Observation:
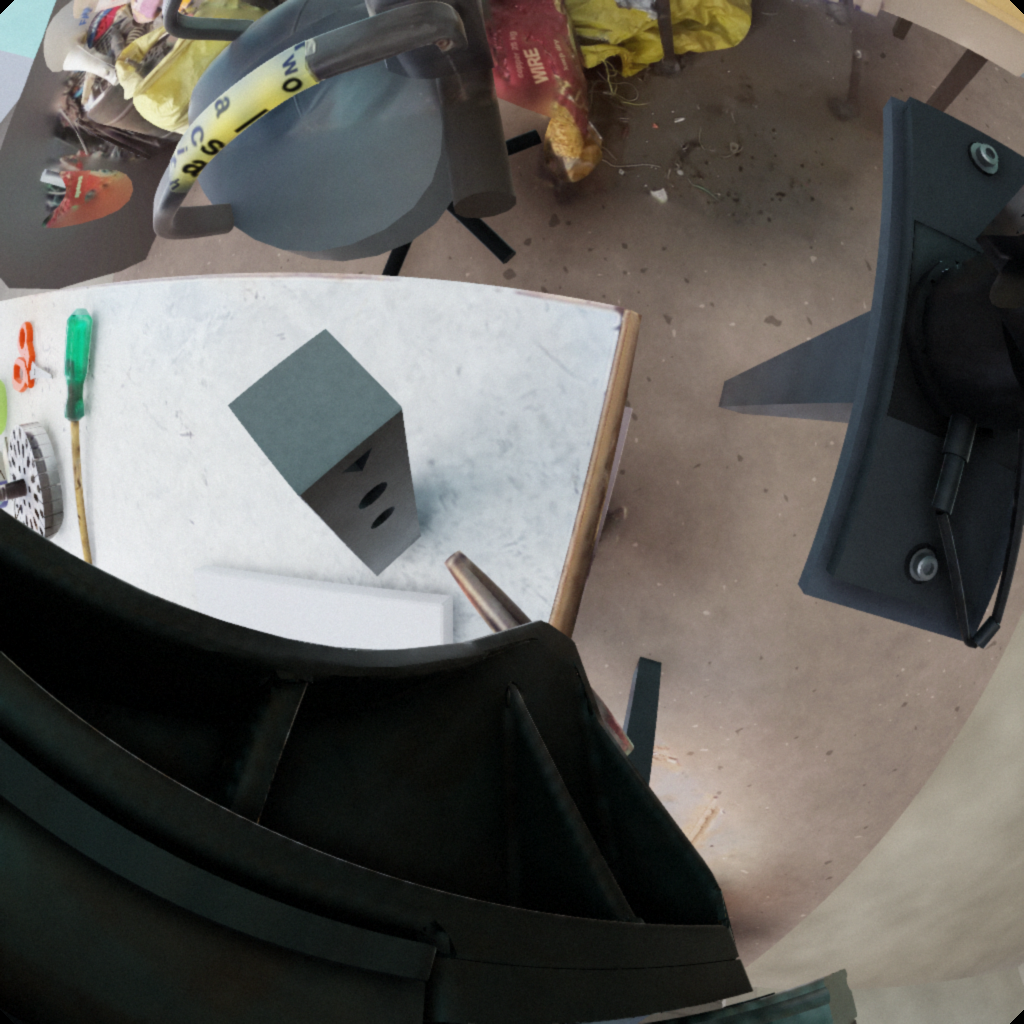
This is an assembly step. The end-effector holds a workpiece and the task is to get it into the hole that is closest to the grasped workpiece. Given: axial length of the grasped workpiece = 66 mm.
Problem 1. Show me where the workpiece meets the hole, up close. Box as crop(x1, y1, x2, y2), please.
crop(350, 410, 620, 680)
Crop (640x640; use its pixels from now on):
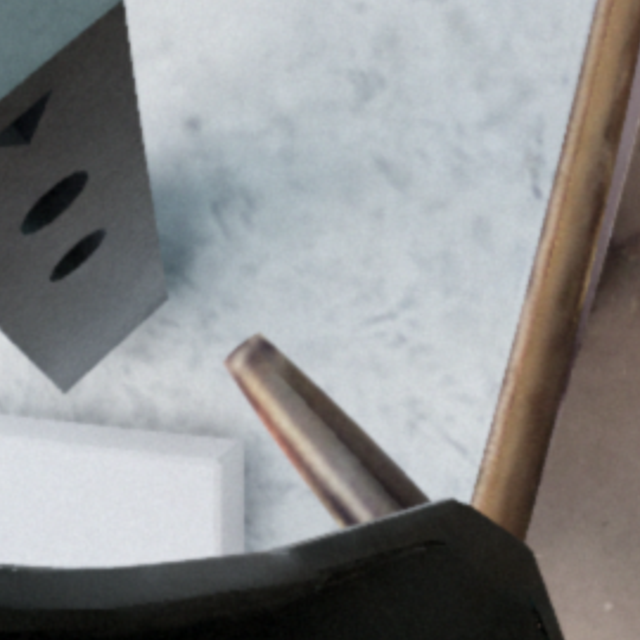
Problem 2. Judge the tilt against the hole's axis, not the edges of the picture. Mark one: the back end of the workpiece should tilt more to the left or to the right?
right
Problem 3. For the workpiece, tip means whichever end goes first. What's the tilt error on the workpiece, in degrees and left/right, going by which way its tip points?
3° right
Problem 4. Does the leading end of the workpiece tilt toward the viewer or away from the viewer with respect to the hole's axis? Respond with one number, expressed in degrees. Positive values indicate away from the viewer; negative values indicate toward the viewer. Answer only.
5
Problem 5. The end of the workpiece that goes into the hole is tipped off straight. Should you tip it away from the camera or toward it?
toward
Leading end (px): (241, 348)
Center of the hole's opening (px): (54, 202)
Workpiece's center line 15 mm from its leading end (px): (335, 458)
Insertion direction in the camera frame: [-0.70, -0.71, 0.08]
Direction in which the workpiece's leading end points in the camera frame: [-0.66, -0.73, 0.17]
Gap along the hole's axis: 25.9 mm
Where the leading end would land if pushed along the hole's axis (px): (78, 174)
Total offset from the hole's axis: 4.4 mm
